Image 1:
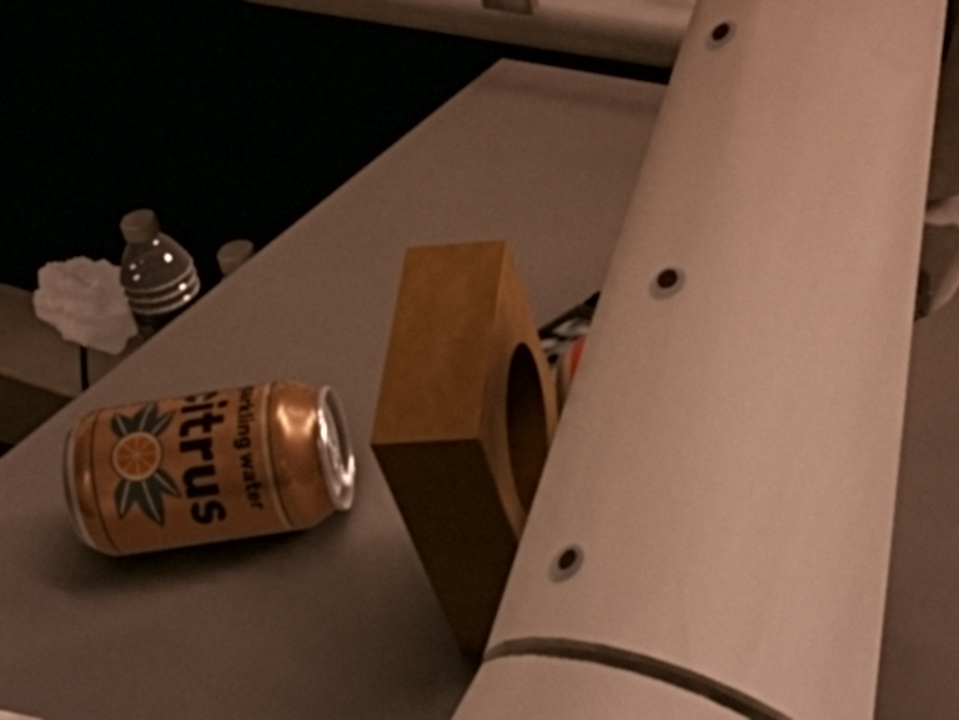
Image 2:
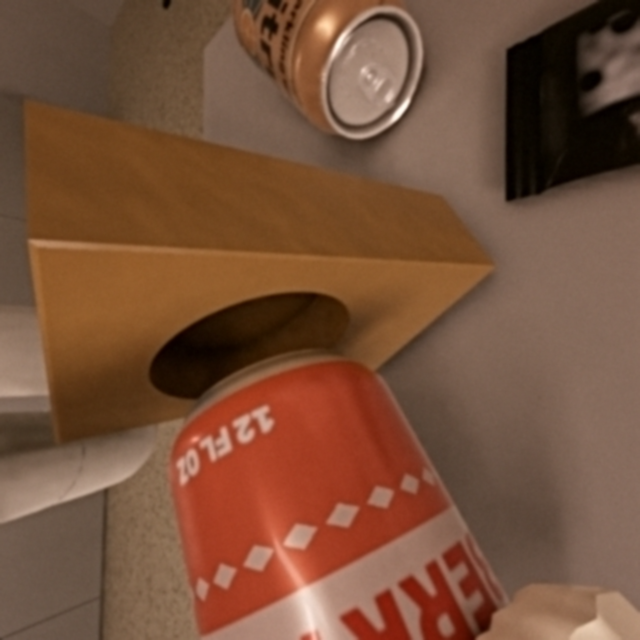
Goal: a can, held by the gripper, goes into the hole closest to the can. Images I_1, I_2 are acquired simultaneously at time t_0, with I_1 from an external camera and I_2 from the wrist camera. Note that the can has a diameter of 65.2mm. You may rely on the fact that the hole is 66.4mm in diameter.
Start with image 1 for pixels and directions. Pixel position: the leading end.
(569, 423)

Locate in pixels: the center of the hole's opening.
(527, 429)

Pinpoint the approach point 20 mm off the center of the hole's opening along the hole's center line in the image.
(578, 426)

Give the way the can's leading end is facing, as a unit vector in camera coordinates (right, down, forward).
[-0.97, 0.13, 0.21]

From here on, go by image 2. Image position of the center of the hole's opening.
(258, 353)

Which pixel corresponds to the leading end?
(272, 397)

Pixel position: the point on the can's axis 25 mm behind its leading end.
(302, 477)

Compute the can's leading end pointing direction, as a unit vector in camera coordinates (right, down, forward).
[-0.39, -0.77, 0.50]

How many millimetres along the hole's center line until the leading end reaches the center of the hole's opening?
16.3 mm

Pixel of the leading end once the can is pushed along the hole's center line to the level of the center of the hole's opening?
(257, 352)

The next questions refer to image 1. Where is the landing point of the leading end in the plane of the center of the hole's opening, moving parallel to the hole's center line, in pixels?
(527, 426)

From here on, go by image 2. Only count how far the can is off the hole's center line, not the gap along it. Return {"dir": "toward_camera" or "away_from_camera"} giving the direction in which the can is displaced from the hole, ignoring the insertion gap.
{"dir": "toward_camera"}

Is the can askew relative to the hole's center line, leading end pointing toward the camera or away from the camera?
away

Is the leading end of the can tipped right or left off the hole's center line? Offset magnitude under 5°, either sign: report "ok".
ok

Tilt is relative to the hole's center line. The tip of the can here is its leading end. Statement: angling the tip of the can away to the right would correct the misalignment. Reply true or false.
true
